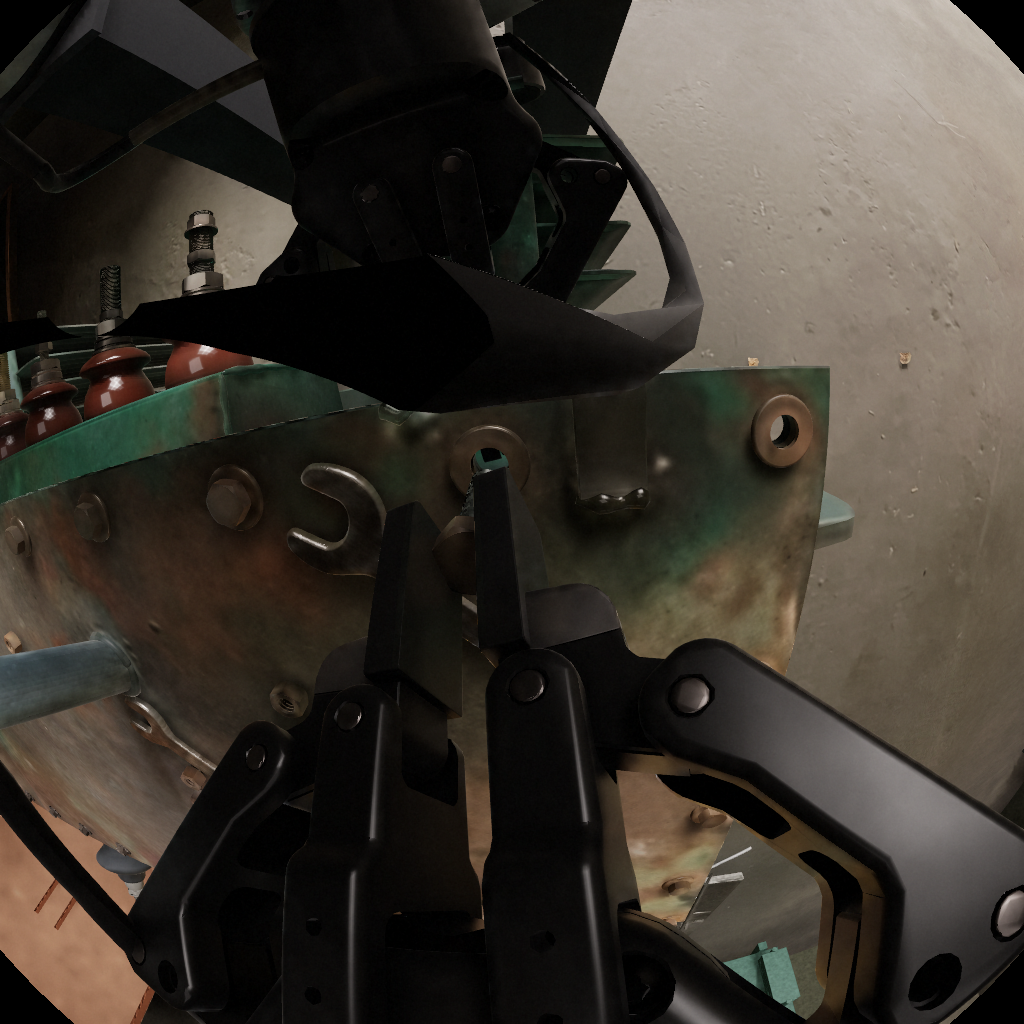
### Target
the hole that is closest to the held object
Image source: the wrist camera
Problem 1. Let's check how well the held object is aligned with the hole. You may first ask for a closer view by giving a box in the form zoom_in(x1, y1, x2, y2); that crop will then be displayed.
zoom_in(430, 420, 530, 520)
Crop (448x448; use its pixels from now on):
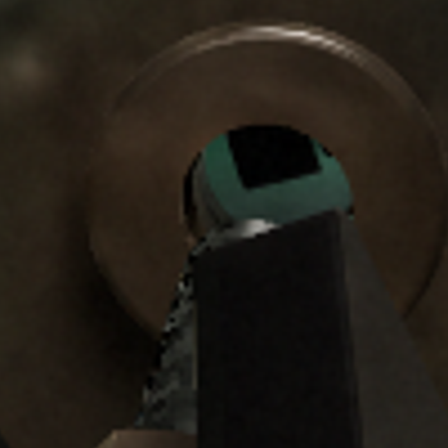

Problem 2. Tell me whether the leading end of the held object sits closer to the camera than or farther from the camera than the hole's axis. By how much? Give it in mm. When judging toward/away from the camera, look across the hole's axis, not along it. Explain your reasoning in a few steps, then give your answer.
Leading end at (252, 283), hole at (265, 207)
Gap along the axis ≈ 3.4 mm
Pushed straight in, it lands at (256, 267)
Its miss has a component of 60.3 px farther from the camera
Scale that way ≈ 14.72 px/mm
Offset = 60.3 / 14.72 = 4.1 mm
Answer: Farther, 4.1 mm
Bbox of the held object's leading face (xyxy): [182, 215, 322, 350]
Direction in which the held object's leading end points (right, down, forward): [0.02, -0.39, 0.92]
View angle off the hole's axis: 16 degrees
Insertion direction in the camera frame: [0.02, -0.37, 0.93]
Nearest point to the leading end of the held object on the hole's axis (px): (261, 222)
